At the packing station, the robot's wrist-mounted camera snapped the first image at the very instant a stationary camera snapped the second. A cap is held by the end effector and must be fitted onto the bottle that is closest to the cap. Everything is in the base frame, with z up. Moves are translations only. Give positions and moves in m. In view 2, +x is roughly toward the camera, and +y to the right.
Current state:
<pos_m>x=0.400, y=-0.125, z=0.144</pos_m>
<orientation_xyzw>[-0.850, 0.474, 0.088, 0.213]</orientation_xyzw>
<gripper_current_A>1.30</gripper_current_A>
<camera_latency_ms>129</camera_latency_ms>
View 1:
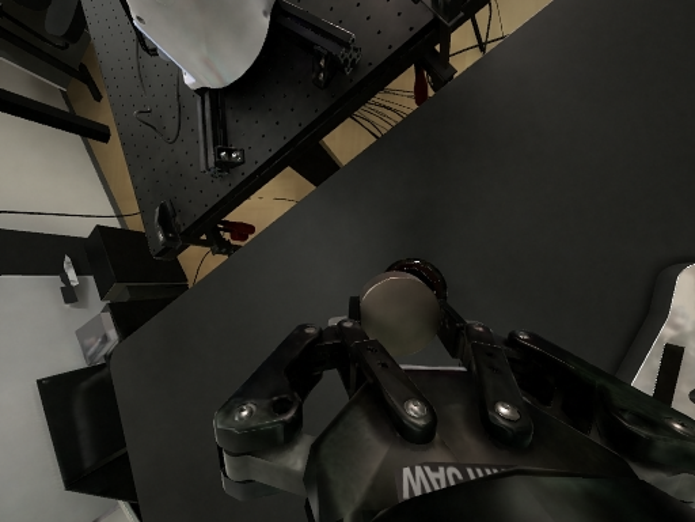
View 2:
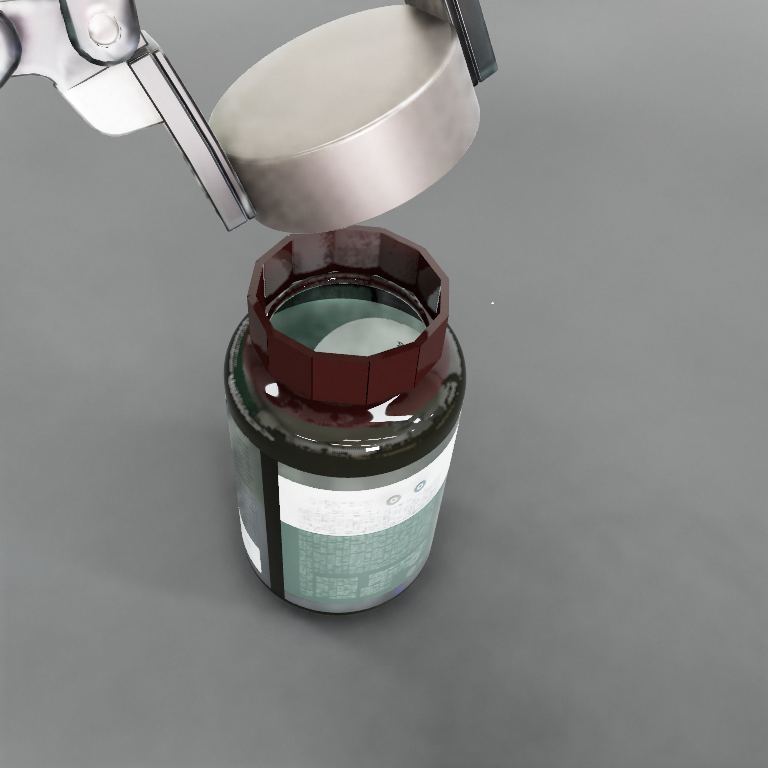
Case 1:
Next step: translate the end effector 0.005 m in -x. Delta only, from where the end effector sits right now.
x=-0.005, y=0.000, z=0.000
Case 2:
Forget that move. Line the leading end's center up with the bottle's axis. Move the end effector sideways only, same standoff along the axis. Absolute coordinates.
x=0.411, y=-0.124, z=0.144
